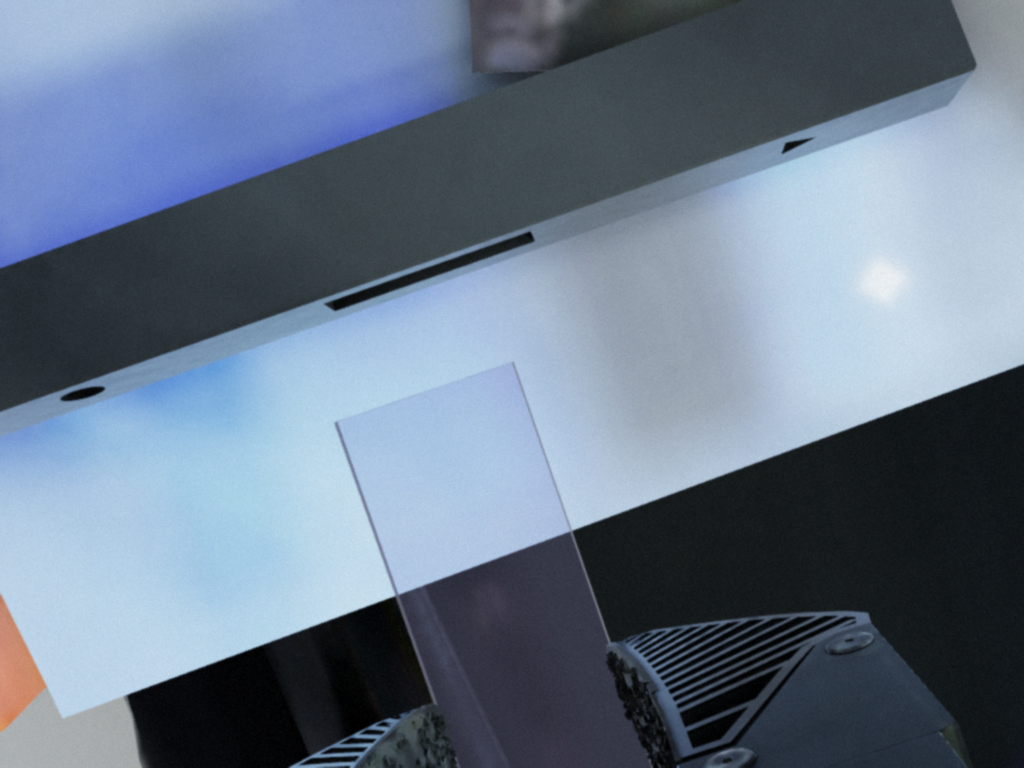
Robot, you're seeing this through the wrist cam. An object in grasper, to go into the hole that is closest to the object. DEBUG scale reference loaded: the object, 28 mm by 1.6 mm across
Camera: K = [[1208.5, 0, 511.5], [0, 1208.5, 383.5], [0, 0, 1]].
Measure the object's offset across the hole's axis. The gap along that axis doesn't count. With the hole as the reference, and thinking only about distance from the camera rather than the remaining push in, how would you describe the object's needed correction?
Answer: Further from the camera
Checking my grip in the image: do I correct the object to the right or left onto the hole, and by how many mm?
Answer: Right, 7 mm
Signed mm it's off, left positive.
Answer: 7 mm
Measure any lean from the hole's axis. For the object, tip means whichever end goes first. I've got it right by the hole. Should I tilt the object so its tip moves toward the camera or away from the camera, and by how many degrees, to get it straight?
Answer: Tip away from the camera, 11°
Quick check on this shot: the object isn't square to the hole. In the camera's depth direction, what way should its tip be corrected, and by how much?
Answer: Away from the camera, 11°
